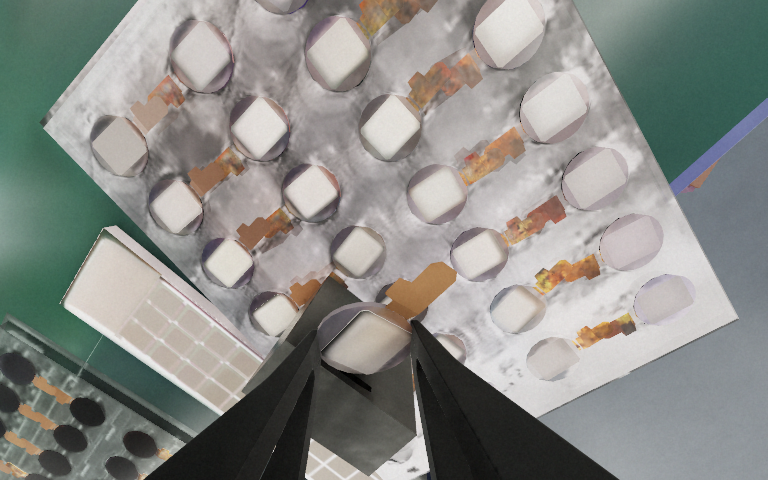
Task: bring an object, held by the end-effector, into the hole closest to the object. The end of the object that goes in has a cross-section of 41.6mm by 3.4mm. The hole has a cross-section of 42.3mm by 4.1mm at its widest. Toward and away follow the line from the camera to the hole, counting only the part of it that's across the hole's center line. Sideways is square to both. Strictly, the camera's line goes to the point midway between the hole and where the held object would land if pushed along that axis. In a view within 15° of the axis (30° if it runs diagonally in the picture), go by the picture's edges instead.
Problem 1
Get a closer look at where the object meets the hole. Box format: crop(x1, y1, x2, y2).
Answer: crop(190, 180, 470, 460)
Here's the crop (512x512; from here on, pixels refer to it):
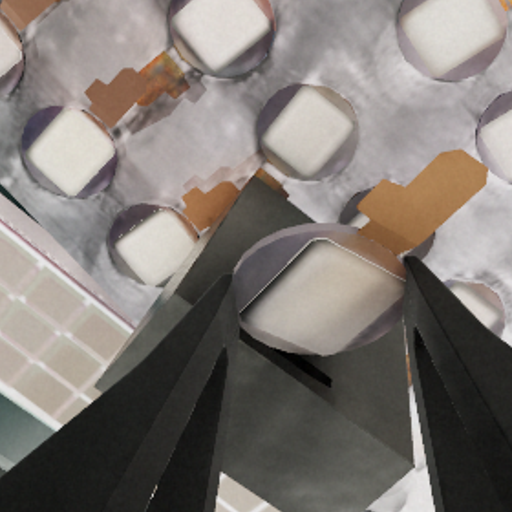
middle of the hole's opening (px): x=272, y=342
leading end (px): x=272, y=343
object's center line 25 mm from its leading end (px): x=331, y=286
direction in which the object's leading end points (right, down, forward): [-0.60, 0.71, 0.38]
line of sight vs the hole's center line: 51.8°
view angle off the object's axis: 42.3°
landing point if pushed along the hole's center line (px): x=250, y=366
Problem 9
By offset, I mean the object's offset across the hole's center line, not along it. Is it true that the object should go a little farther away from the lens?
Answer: Yes
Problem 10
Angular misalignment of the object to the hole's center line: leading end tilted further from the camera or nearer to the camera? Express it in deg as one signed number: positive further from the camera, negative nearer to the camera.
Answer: 9.5
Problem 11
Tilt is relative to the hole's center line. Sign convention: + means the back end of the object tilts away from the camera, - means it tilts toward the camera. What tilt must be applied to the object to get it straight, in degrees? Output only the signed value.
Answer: +9.5
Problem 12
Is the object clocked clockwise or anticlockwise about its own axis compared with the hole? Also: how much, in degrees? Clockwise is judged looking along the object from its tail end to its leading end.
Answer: 14.4° anticlockwise
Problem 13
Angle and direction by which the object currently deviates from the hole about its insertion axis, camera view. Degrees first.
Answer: 14.4° counterclockwise
